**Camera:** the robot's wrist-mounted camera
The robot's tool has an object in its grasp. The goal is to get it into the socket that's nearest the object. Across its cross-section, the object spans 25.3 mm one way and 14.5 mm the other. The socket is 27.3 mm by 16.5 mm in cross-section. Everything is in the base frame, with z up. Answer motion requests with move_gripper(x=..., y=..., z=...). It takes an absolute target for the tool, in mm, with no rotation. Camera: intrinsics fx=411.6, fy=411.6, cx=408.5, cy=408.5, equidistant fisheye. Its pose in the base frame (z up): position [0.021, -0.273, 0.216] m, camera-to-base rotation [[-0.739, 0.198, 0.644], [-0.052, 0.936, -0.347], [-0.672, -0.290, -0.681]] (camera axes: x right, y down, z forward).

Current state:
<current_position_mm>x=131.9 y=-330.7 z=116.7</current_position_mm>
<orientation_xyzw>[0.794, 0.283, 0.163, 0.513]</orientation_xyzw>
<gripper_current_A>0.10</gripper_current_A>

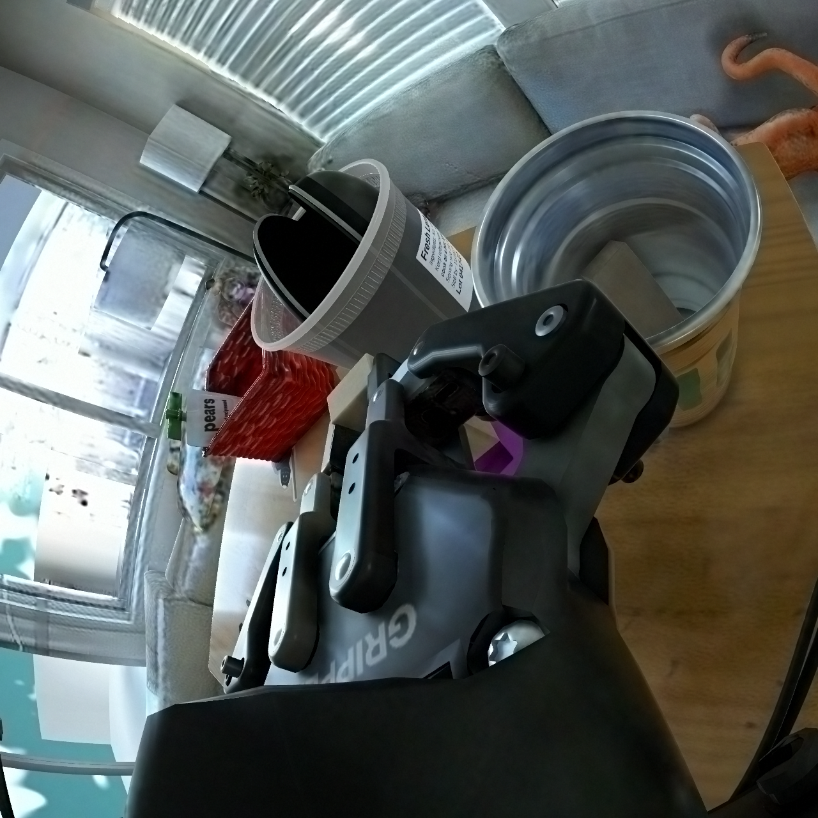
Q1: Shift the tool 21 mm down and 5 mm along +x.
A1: move_gripper(x=136.9, y=-330.7, z=95.7)
